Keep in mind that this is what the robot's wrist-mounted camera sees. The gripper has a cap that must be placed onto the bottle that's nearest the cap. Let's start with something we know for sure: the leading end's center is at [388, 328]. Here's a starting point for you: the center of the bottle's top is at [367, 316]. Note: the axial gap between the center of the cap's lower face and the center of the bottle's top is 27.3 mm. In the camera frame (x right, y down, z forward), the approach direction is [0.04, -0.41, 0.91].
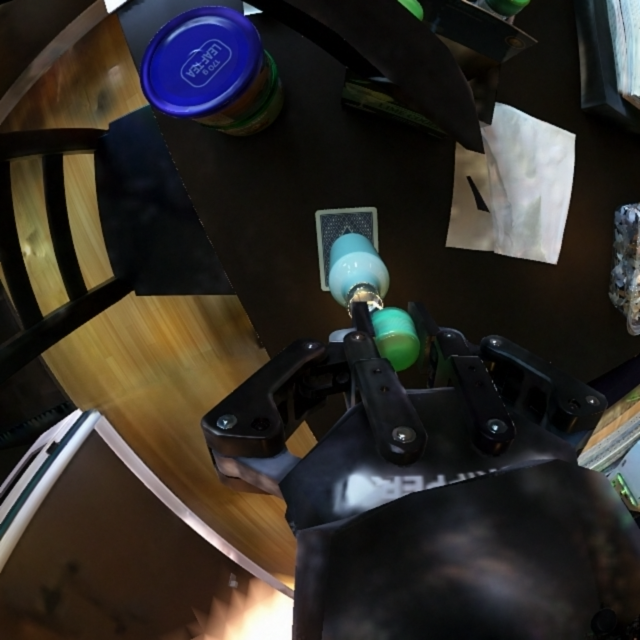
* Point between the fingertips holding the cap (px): [386, 319]
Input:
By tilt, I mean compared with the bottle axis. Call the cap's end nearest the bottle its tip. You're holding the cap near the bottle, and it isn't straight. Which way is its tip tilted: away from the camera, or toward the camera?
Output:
toward
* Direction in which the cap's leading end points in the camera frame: [0.02, -0.53, 0.85]
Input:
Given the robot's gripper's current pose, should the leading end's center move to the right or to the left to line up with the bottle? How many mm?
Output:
Left, 9.2 mm
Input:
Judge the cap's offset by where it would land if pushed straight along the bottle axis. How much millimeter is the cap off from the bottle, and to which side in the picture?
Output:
9.2 mm to the right
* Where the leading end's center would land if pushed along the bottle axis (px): [381, 308]
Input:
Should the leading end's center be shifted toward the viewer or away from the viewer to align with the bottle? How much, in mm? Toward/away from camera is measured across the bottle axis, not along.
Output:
Away, 2.9 mm
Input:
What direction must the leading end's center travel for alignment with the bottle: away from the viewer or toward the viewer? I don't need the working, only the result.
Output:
Away
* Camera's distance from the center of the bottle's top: 19.4 cm
